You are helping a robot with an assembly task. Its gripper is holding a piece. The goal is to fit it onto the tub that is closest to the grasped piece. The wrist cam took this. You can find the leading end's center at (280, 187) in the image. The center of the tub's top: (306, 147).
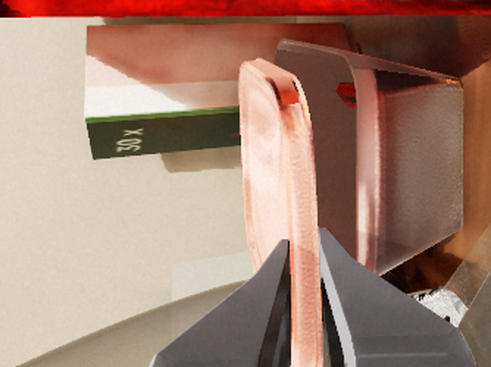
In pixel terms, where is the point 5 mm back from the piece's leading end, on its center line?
(269, 189)

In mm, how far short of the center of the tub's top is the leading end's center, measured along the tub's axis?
17 mm

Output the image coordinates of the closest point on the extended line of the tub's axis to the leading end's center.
(270, 150)

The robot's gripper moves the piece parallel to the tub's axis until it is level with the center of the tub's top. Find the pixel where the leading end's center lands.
(318, 182)

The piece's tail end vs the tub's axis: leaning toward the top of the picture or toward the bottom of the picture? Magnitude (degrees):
0°

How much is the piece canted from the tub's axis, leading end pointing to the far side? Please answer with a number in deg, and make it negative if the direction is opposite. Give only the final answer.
-7

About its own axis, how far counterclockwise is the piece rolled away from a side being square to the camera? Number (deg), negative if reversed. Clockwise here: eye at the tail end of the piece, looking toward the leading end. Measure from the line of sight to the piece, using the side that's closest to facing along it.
-21

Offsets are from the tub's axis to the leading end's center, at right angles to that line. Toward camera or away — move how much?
9 mm away from the camera.

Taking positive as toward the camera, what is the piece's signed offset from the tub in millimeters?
+9 mm

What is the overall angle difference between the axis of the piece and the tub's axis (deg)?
7
